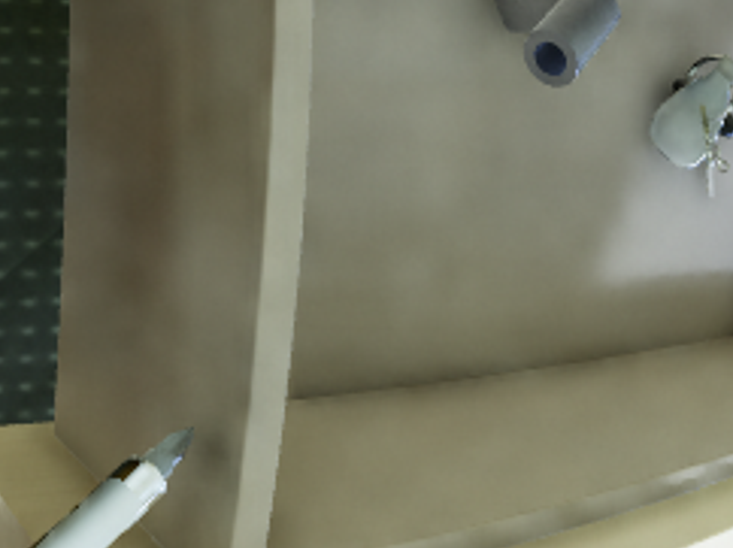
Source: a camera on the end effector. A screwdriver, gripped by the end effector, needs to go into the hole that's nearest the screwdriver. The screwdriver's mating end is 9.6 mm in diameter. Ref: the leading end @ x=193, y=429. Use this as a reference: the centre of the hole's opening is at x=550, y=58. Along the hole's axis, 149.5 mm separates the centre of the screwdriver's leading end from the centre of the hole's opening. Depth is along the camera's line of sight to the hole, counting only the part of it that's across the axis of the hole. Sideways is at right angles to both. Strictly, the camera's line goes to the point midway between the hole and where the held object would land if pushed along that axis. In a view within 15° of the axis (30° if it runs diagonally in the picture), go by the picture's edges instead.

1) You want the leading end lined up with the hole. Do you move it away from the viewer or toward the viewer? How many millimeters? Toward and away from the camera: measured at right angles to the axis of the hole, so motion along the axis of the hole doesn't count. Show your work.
Leading end at x=193, y=429, hole at x=550, y=58
Gap along the axis ≈ 149.5 mm
Pushed straight in, it lands at x=546, y=63
Its miss has a component of 5.7 px away from the viewer
Scale that way ≈ 2.8 px/mm
Offset = 5.7 / 2.8 = 2.0 mm
=> 2.0 mm toward
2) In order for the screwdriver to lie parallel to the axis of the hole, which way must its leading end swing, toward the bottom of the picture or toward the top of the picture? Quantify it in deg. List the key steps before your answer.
Leading end at x=193, y=429
30 mm back along its center line: x=83, y=534
If it were straight, that would be at x=80, y=531
The difference has a component of 4.1 px toward the bottom of the picture
At about 5.41 px/mm, that's 4.1 / 5.41 = 0.8 mm
Its tail end leans asin(0.8 / 30) = 2° that way, so its leading end points toward the top of the picture
=> 2° down
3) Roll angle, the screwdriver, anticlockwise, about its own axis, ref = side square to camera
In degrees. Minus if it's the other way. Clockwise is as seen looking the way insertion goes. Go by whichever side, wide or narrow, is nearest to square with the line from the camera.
16
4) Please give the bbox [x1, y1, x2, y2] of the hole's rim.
[534, 41, 566, 75]
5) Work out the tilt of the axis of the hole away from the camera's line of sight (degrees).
38
